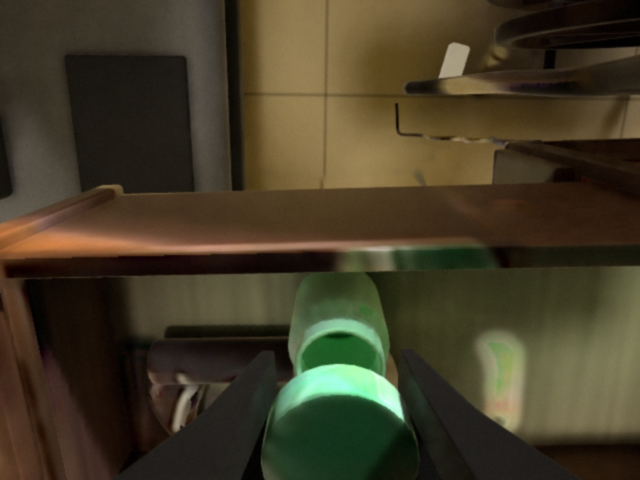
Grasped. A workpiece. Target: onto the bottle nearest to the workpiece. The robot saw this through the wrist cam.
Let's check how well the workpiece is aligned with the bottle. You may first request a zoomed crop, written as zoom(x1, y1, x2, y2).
zoom(200, 200, 480, 480)
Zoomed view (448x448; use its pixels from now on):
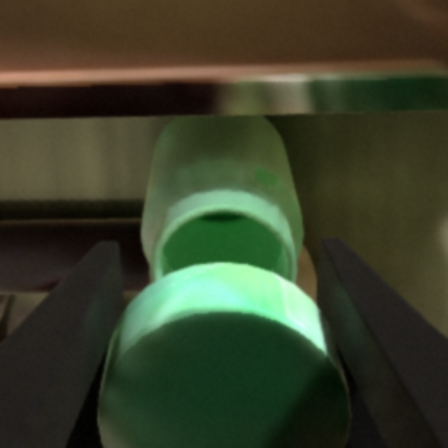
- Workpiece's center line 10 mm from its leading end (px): (223, 416)
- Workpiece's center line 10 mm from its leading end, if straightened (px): (223, 417)
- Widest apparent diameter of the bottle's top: 149 px
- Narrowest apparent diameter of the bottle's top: 130 px
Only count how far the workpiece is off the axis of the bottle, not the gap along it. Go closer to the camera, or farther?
Farther.
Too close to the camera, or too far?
Too close.
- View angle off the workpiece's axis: 37 degrees
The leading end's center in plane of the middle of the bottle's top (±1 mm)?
No
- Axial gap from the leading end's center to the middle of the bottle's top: 29.7 mm
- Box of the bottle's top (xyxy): [148, 205, 297, 337]
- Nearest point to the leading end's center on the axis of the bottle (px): (226, 395)
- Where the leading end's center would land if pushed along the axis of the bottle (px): (219, 245)
